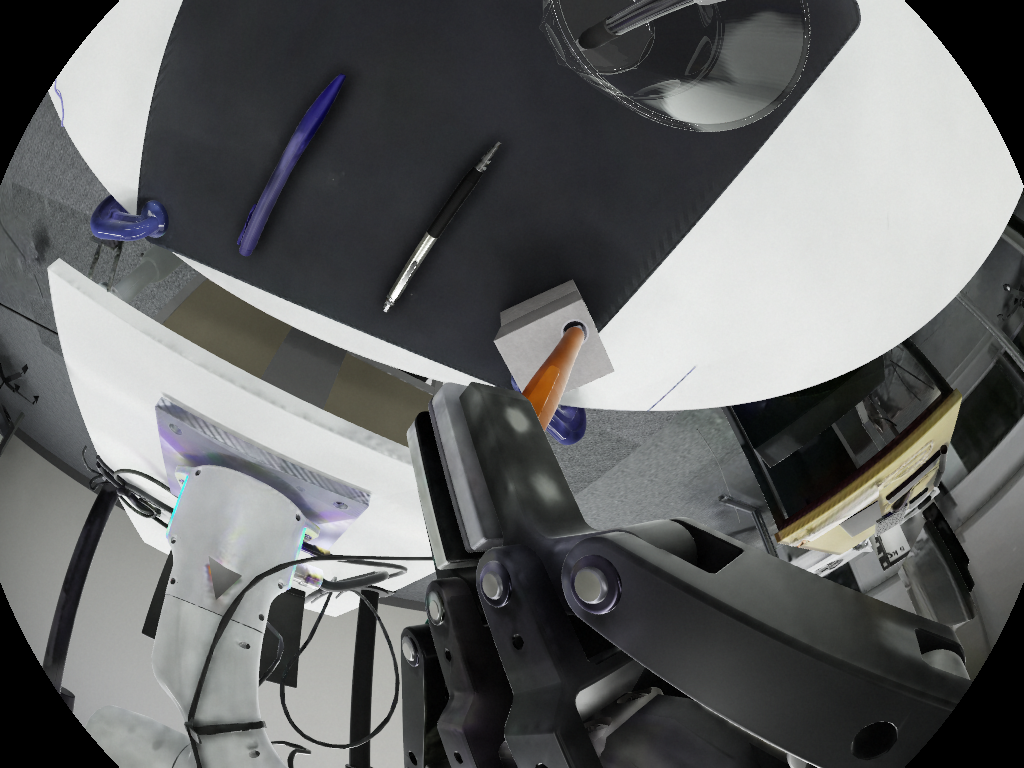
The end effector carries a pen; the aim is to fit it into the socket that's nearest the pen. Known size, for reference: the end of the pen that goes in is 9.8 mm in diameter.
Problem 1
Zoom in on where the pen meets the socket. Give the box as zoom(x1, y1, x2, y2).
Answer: zoom(530, 270, 630, 370)
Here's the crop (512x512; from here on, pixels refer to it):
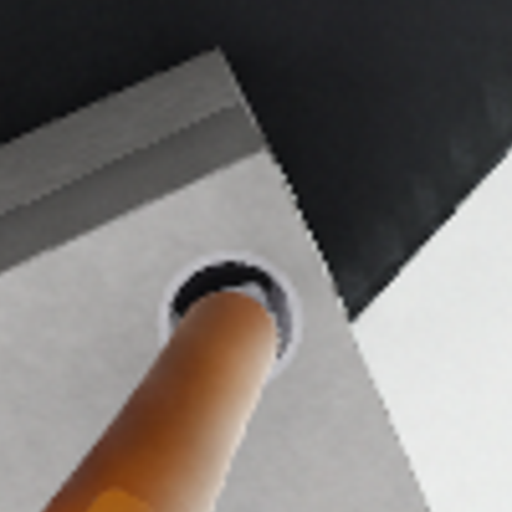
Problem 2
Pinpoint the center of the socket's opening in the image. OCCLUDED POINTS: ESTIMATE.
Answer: (230, 322)
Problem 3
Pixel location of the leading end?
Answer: (252, 294)
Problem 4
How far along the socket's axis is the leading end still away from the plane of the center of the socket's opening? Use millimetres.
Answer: Hard to tell when looking along the axis: probably 0 to 14 mm. A side view would settle it.
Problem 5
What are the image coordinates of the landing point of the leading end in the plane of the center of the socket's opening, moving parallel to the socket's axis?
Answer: (251, 290)
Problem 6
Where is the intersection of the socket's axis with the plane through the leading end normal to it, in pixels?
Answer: (231, 327)
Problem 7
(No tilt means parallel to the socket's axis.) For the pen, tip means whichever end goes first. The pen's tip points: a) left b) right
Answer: b
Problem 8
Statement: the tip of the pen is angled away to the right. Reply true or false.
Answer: true
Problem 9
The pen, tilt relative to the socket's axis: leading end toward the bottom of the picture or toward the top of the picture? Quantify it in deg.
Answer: Up, 1.4 deg
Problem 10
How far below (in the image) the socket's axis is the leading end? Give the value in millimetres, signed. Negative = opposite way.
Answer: -3.6
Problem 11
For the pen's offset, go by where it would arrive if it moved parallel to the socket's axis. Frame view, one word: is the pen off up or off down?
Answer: up
